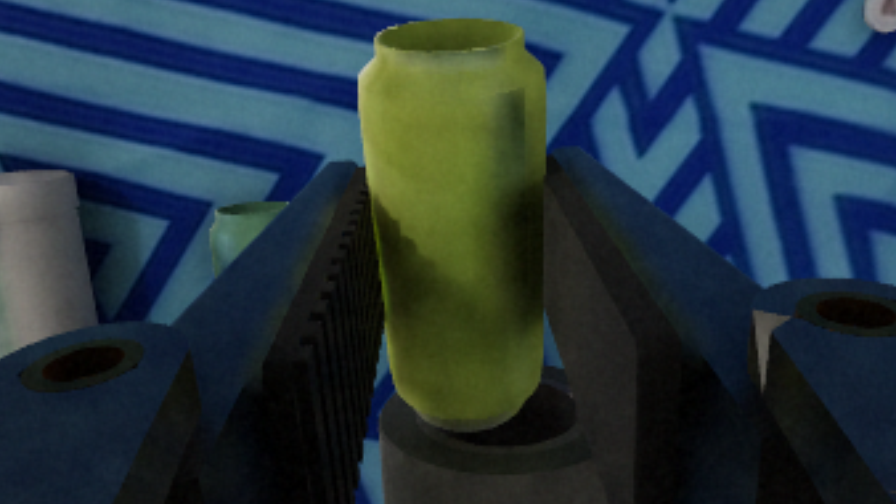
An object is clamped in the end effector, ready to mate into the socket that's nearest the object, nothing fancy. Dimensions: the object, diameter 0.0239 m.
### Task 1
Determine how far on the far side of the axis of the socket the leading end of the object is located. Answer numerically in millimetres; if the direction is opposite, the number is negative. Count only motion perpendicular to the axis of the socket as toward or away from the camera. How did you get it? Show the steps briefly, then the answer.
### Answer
Leading end at (468, 392), socket at (504, 409)
Gap along the axis ≈ 4.3 mm
Pushed straight in, it lands at (469, 416)
Its miss has a component of 5.9 px to the near side
Scale that way ≈ 2.76 px/mm
Offset = 5.9 / 2.76 = 2.1 mm
Answer: -2.1
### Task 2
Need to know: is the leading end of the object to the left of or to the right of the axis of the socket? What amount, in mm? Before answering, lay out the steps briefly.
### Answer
Leading end at (468, 392), socket at (504, 409)
Gap along the axis ≈ 4.3 mm
Pushed straight in, it lands at (469, 416)
Its miss has a component of 35.2 px left
Scale that way ≈ 6.12 px/mm
Offset = 35.2 / 6.12 = 5.8 mm
Answer: left, 5.8 mm
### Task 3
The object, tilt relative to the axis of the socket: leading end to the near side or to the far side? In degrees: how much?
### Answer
far side, 15 degrees
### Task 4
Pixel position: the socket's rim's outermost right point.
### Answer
(579, 407)
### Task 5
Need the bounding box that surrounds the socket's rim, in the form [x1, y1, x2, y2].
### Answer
[428, 379, 579, 446]
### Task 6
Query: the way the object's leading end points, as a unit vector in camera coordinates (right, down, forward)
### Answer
[0.04, 0.86, 0.51]
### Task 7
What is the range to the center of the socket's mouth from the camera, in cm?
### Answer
12.4 cm
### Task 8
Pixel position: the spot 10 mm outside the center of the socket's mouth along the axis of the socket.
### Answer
(503, 352)
